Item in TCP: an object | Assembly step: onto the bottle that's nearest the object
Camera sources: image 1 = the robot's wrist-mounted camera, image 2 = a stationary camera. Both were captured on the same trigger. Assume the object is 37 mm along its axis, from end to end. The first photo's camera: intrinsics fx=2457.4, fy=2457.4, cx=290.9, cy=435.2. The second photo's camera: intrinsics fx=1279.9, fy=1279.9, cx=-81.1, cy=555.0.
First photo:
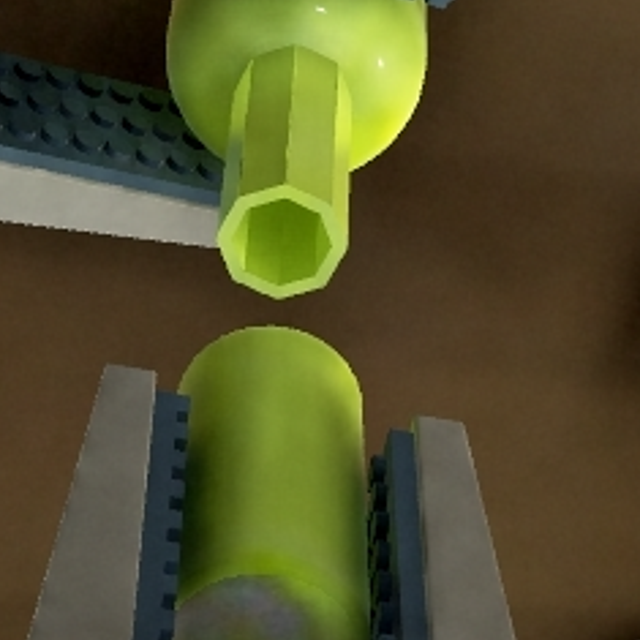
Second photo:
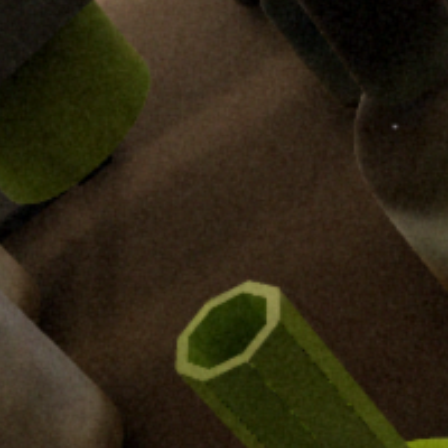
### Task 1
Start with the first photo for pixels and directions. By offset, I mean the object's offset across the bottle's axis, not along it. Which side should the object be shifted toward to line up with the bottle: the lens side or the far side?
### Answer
the lens side
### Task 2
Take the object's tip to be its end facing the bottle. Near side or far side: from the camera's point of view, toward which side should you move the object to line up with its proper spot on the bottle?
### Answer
Near side
